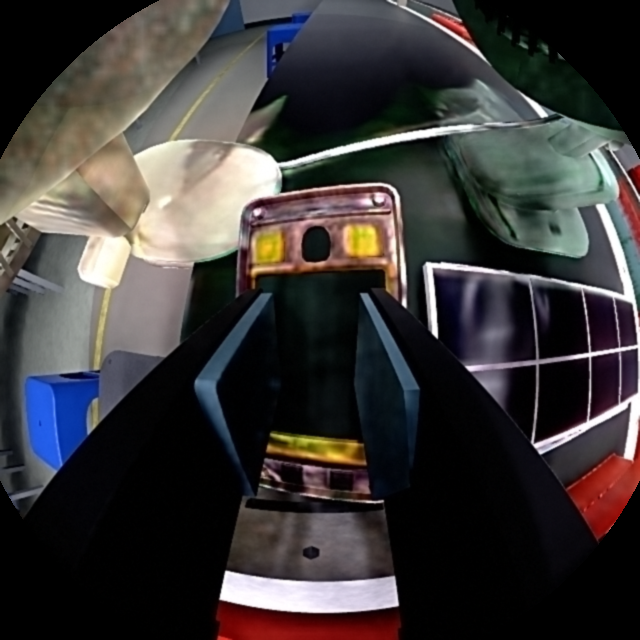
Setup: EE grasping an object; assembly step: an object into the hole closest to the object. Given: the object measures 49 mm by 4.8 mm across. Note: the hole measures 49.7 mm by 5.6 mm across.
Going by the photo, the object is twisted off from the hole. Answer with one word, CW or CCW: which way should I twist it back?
CCW
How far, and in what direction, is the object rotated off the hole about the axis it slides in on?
13 degrees clockwise
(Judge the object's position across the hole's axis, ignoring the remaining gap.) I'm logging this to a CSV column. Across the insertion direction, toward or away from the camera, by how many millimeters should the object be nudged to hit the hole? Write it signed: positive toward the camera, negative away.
-2.4
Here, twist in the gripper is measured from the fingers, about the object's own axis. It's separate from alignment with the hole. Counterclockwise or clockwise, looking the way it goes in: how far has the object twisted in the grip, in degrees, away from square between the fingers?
clockwise, 13 degrees
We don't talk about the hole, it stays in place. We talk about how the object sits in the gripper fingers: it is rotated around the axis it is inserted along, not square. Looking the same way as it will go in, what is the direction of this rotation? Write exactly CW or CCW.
CW
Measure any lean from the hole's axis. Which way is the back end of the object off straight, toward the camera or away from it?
Away from the camera, by 7°.
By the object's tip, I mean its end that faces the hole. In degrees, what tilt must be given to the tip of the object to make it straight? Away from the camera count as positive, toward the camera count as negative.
+7°
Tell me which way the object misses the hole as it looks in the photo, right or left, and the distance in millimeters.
Right, 1.0 millimeters
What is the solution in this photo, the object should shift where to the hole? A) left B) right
A
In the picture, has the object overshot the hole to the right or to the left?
It has overshot to the right.
